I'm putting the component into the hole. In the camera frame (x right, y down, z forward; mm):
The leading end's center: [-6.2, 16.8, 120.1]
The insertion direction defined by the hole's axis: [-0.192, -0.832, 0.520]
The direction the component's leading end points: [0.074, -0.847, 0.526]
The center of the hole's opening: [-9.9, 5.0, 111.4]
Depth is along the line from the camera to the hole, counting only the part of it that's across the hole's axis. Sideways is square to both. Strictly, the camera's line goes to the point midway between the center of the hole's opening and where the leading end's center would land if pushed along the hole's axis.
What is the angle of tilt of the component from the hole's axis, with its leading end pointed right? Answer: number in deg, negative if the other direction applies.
15

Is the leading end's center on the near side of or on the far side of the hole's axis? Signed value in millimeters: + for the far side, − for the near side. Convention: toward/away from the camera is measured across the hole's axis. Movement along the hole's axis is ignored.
14

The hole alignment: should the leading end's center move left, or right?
left
